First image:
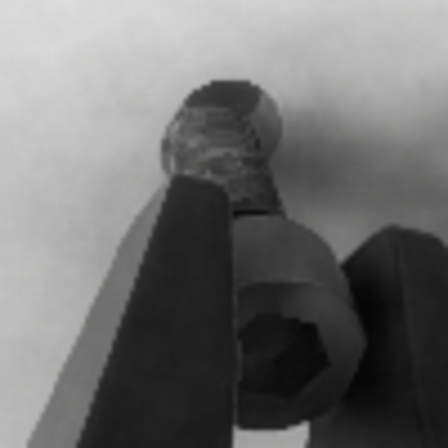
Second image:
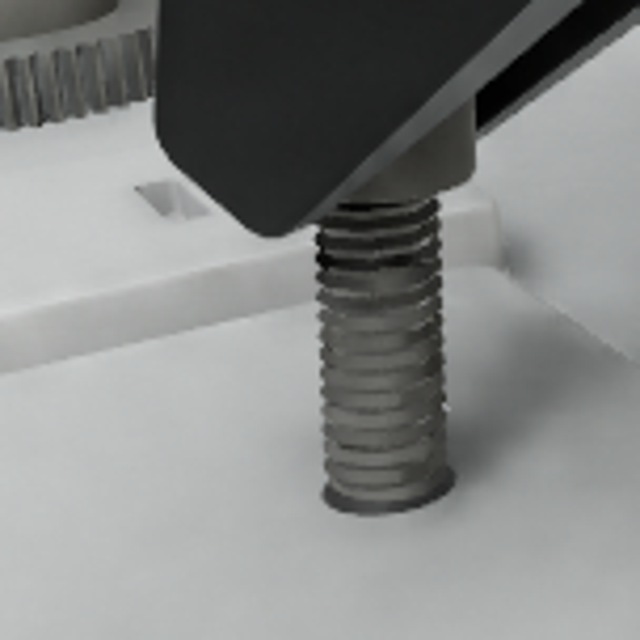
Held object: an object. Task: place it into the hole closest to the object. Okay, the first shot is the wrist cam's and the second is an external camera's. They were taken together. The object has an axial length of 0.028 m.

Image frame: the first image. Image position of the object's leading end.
x=207, y=144
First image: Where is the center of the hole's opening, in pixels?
x=228, y=129
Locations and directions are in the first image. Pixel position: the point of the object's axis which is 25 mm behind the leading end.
x=264, y=329
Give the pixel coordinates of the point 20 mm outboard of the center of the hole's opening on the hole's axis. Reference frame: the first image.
x=267, y=248
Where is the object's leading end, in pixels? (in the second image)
x=385, y=475
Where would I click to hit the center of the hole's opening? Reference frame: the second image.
x=388, y=483
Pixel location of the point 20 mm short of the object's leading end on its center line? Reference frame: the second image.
x=375, y=179
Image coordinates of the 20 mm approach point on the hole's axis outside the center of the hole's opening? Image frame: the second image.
x=350, y=196
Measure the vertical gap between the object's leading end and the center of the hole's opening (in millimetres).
2 mm
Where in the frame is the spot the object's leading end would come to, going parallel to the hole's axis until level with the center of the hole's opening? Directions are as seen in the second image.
x=388, y=496
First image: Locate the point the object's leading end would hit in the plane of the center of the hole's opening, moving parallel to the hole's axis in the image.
x=205, y=136
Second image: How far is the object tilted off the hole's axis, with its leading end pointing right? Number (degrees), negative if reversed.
-5
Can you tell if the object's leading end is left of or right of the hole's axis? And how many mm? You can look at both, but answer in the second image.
0 mm
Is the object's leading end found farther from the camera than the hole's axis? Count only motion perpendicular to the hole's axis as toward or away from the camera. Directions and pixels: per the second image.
no
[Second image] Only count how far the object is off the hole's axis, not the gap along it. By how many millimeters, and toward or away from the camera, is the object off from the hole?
2 mm toward the camera.
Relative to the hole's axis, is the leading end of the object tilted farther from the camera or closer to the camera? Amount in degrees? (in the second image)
0 degrees
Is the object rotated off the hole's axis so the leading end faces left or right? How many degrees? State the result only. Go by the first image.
0 degrees
